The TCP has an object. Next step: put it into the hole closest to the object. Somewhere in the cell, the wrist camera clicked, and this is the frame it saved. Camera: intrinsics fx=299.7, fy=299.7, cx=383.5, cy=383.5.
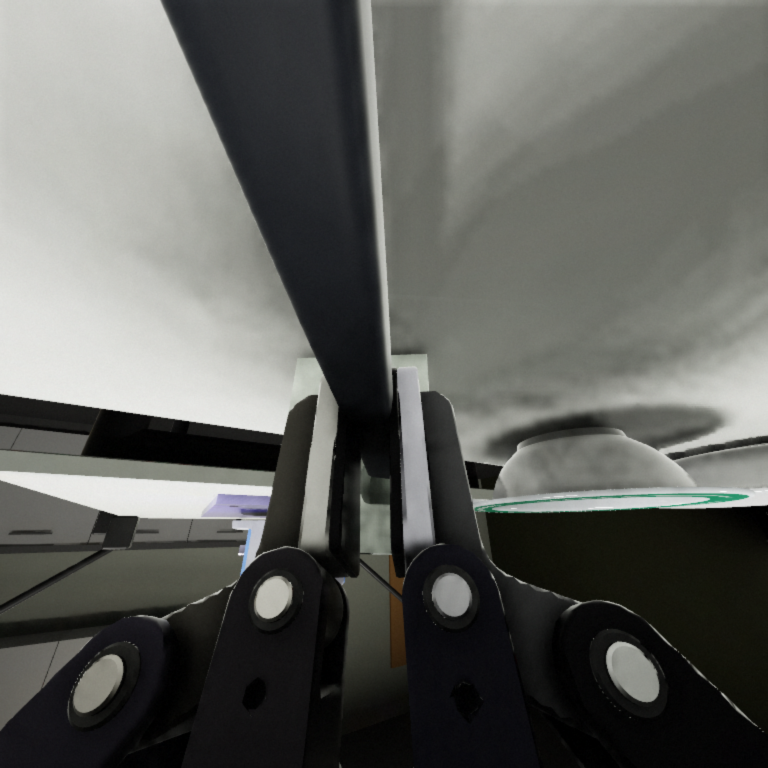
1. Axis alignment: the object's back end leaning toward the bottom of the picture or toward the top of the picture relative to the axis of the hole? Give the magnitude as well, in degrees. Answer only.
up, 5 degrees
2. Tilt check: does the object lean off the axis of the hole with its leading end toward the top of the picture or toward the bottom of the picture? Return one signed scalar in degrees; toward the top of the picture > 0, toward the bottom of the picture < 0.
-5
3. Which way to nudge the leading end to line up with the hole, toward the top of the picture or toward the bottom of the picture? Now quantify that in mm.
down, 5.0 mm
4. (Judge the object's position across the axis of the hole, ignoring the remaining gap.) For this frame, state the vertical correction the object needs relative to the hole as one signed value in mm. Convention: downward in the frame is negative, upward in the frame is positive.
-5.0 mm
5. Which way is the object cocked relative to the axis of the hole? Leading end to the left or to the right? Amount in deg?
left, 1 degree
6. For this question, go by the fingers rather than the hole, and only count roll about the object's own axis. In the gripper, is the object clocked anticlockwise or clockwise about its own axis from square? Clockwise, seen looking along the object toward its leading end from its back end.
clockwise
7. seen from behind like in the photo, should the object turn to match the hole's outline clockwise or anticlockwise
anticlockwise
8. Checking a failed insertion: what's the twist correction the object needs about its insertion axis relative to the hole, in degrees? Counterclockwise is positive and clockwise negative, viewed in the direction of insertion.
5°
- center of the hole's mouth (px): (382, 482)
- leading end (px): (382, 465)
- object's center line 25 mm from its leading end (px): (375, 436)
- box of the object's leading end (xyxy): [366, 451, 397, 480]
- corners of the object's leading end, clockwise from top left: (370, 451), (397, 453), (394, 480), (366, 477)
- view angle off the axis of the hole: 10 degrees
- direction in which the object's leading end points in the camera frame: [0.07, 0.53, 0.85]
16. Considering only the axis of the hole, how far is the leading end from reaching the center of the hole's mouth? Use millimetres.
Can't tell exactly from nearly end-on: roughly 1 to 12 mm. A look from the side would settle it.
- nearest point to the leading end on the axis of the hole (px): (381, 481)
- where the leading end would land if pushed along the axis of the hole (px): (382, 466)
